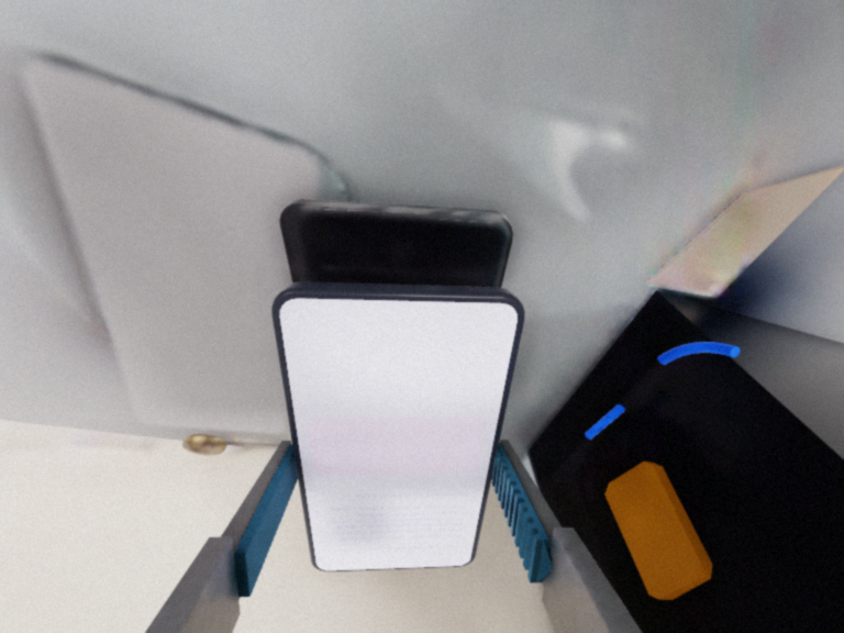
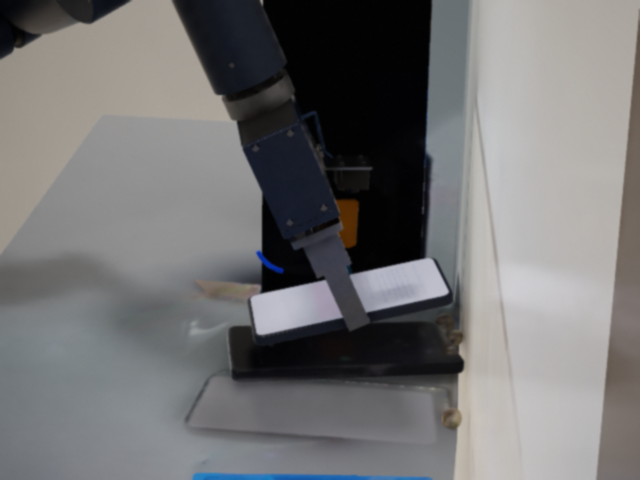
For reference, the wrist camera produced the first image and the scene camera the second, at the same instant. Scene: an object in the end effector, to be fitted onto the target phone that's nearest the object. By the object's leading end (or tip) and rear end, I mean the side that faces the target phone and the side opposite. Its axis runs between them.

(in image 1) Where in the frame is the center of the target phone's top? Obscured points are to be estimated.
(398, 385)

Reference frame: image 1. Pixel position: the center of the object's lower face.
(397, 450)

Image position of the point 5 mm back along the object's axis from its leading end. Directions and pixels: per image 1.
(397, 459)

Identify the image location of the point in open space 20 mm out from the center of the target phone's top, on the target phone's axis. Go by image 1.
(397, 419)

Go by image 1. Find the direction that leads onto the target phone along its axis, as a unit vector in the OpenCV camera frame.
[-0.05, -0.61, 0.79]

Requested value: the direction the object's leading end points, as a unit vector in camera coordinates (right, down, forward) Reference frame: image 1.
[-0.06, -0.44, 0.90]

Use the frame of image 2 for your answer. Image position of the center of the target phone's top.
(342, 343)

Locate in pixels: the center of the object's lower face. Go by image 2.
(349, 304)

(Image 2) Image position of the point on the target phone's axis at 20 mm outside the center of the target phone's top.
(343, 320)

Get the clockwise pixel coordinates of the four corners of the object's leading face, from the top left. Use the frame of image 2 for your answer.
(247, 304), (436, 264), (456, 304), (255, 348)

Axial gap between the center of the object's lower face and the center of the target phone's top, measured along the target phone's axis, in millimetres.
33 mm

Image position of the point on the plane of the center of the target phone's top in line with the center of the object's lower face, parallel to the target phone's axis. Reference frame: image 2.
(348, 343)

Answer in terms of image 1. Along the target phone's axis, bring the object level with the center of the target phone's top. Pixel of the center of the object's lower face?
(398, 390)

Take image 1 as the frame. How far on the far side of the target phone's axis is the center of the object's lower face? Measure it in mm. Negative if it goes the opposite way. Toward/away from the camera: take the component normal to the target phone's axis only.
4

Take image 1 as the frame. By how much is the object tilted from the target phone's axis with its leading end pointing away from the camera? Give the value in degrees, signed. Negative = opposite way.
12

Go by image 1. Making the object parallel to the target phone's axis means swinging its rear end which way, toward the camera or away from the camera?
away

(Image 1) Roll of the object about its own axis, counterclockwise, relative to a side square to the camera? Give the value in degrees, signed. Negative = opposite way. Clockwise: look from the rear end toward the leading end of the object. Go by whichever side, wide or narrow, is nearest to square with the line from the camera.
-1

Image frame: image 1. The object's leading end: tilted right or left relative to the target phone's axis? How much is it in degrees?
0 deg

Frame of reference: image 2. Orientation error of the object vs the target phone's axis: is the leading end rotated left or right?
right

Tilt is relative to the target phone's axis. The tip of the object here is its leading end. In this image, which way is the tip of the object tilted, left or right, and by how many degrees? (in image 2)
Right, 12 degrees

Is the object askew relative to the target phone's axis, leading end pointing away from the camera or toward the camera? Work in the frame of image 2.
away

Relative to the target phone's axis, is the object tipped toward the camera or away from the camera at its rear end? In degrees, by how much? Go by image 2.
toward, 2 deg
